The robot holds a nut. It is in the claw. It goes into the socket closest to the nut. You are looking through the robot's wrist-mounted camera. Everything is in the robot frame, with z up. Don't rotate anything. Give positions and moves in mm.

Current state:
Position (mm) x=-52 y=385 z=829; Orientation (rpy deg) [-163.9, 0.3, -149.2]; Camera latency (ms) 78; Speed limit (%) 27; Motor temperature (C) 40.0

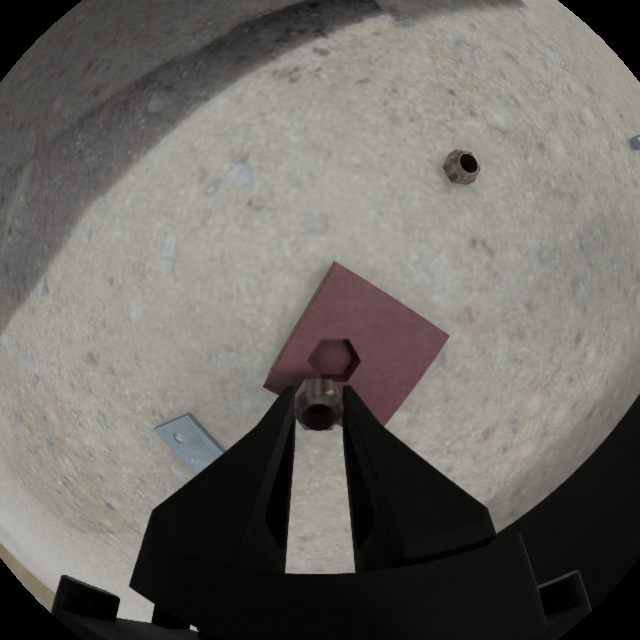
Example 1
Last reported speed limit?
27%
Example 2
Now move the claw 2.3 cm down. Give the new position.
x=-52 y=385 z=806
